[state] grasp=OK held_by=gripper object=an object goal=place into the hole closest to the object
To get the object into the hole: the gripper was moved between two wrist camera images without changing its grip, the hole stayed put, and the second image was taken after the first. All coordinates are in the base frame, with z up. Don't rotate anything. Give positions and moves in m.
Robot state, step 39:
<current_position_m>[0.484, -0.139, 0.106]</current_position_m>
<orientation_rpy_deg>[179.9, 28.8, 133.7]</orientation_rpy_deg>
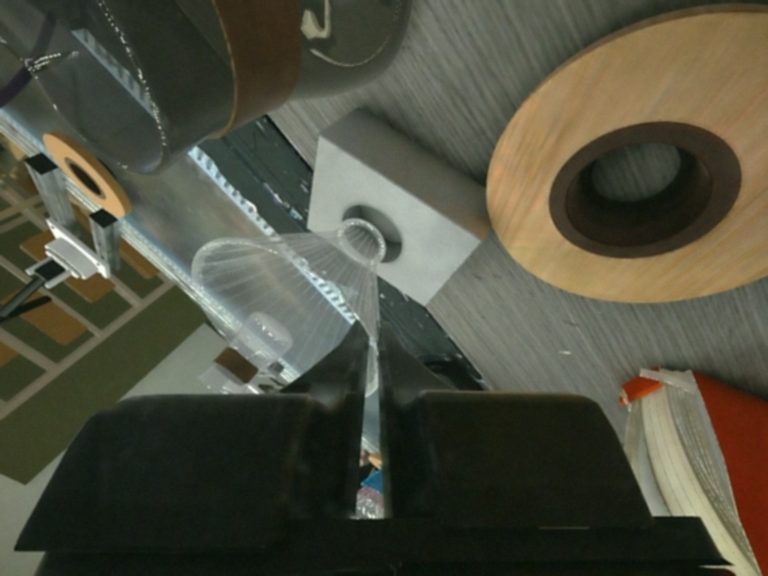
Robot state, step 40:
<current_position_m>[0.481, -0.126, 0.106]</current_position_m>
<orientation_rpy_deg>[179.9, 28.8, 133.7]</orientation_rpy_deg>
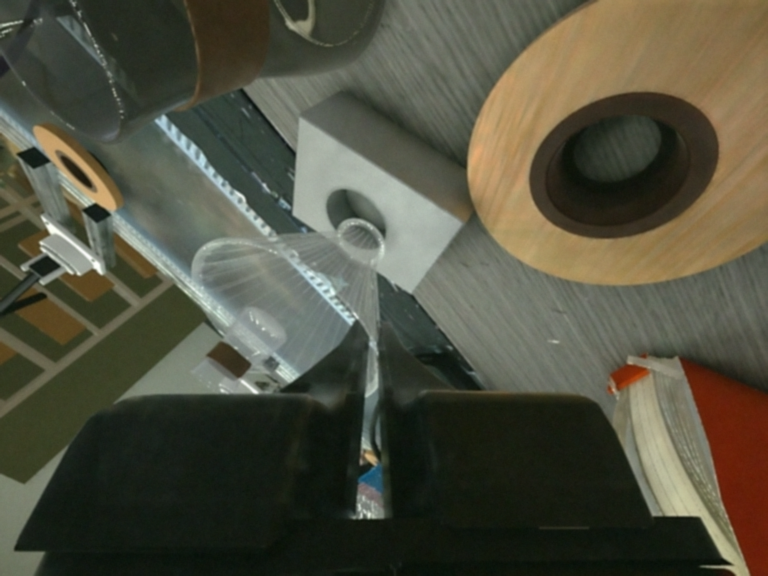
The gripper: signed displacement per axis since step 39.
[-0.003, 0.013, 0.000]

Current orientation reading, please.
[179.9, 28.8, 133.7]
